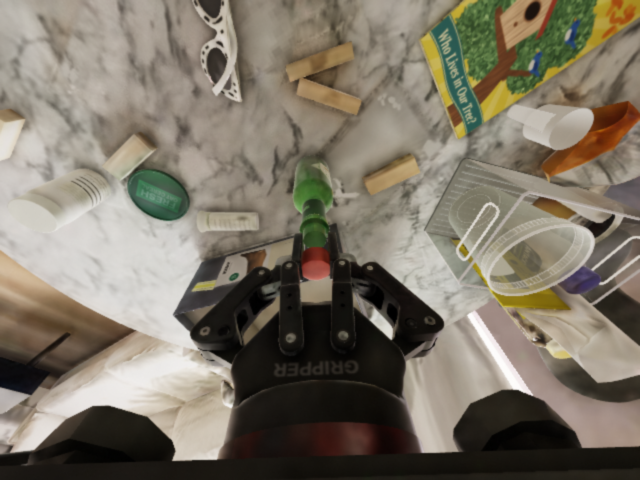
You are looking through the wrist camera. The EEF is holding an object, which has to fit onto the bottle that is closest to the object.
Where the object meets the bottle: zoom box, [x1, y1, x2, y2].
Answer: [250, 200, 350, 300]
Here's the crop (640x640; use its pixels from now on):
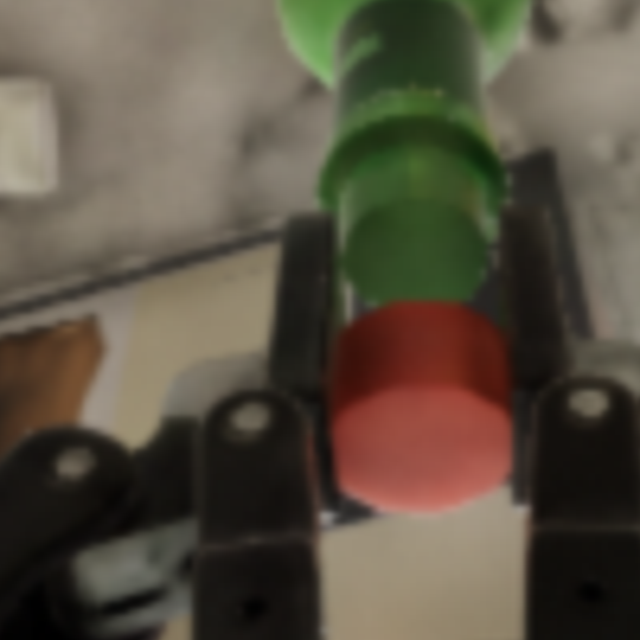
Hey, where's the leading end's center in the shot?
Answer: [420, 367]
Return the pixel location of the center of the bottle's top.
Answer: [415, 260]
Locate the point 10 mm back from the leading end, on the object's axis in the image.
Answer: [422, 425]
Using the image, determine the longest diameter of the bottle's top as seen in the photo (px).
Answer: 147 px
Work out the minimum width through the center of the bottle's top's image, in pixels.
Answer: 118 px
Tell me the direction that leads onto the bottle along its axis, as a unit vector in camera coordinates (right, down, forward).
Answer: [-0.03, -0.60, 0.80]
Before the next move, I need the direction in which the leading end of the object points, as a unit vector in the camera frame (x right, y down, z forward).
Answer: [-0.04, -0.64, 0.77]
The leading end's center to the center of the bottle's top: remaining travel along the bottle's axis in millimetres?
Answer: 21.8 mm
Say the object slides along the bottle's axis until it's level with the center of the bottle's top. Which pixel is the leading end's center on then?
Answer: [417, 263]
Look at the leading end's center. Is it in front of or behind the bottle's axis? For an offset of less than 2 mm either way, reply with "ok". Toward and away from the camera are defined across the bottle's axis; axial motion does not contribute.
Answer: ok
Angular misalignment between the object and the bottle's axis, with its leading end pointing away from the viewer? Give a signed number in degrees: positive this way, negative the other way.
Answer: -3
